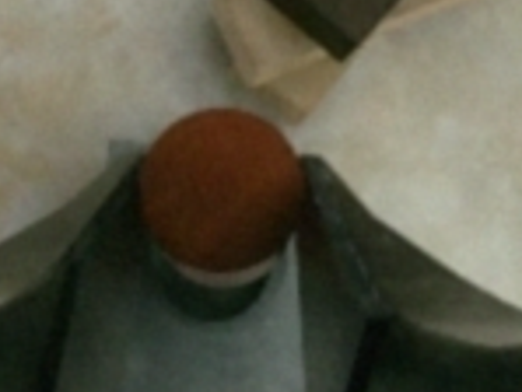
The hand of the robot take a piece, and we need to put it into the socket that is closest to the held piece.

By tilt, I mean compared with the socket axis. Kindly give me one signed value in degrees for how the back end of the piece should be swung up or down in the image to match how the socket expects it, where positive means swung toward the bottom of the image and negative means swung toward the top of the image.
+4°
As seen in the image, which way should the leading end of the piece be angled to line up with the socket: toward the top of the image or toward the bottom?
top
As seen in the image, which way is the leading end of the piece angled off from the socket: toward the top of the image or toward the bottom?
bottom
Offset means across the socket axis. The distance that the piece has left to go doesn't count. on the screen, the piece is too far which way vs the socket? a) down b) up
b
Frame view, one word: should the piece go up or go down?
down
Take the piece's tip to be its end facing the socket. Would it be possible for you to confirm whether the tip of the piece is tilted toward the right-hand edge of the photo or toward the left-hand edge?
It is tilted toward the right-hand edge.
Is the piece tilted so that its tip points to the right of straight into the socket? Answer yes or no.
yes
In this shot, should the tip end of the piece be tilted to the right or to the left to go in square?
It should be tilted to the left.
